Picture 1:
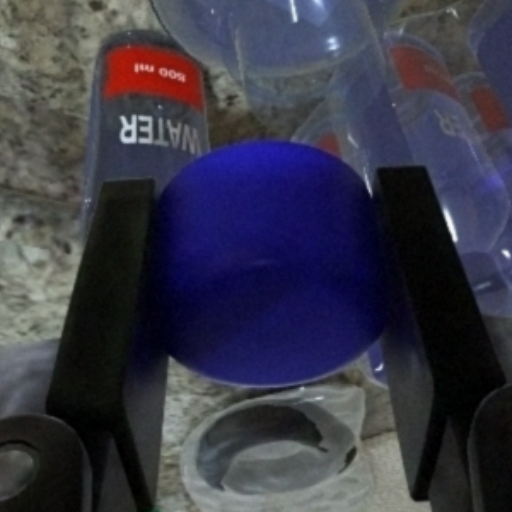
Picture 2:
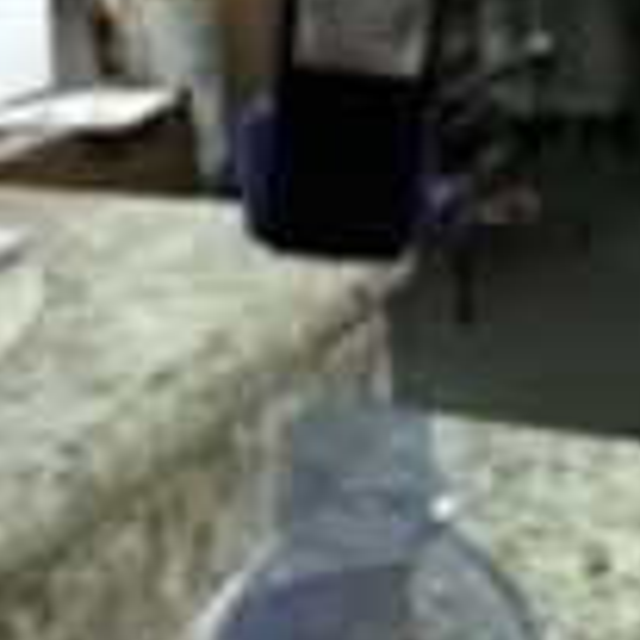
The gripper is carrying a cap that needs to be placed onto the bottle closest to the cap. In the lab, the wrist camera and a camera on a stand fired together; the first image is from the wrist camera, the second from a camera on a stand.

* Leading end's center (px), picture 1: (265, 220)
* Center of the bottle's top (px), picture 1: (313, 81)
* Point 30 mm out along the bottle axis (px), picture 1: (347, 210)
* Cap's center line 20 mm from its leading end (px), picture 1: (272, 340)
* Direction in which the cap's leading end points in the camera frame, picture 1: [-0.07, -0.74, 0.67]
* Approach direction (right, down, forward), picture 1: [-0.14, -0.76, 0.63]
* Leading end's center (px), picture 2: (339, 226)
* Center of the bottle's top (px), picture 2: (355, 428)
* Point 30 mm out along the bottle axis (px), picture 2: (340, 253)
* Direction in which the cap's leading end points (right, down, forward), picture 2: [0.07, 0.87, 0.49]
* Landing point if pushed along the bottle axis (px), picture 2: (353, 398)
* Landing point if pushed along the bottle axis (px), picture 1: (244, 87)

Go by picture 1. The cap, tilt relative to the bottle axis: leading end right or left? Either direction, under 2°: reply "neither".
Right

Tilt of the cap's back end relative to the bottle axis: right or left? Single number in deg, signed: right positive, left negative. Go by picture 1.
-3.9

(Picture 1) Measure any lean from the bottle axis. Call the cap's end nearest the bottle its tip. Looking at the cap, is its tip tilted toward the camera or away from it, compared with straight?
away

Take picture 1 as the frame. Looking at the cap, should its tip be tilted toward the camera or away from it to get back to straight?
toward

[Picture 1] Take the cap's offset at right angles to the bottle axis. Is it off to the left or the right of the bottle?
left

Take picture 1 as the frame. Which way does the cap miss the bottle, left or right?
left

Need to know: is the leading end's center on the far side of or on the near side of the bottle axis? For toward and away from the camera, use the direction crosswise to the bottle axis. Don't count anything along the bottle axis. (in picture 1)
Near side

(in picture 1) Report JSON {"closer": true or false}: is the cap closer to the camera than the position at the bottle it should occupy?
{"closer": true}

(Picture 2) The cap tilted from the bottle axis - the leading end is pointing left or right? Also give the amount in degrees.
Left, 2.1°
